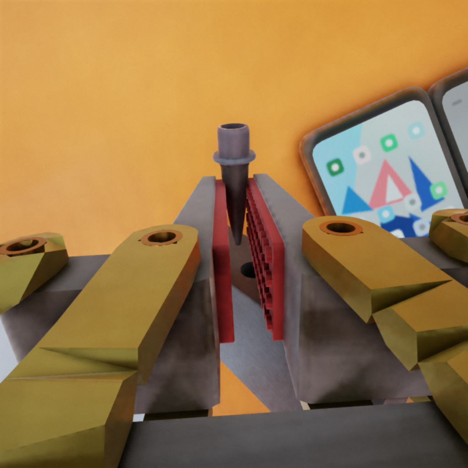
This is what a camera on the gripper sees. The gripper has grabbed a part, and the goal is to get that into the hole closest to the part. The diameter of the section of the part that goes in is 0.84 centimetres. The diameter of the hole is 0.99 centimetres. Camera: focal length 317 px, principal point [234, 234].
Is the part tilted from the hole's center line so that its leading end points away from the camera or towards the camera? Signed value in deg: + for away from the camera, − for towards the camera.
0.2
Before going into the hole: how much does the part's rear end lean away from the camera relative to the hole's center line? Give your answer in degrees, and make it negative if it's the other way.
-0.2
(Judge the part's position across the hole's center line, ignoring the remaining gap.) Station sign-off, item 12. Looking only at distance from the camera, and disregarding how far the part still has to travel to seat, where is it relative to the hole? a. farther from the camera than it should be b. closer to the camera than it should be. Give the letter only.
a
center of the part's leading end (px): [237, 244]
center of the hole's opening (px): [253, 269]
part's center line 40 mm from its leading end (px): [233, 131]
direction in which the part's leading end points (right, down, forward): [0.04, 0.86, 0.51]
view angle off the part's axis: 57.5 degrees
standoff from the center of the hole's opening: 8.7 mm
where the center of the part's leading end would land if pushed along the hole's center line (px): [238, 264]
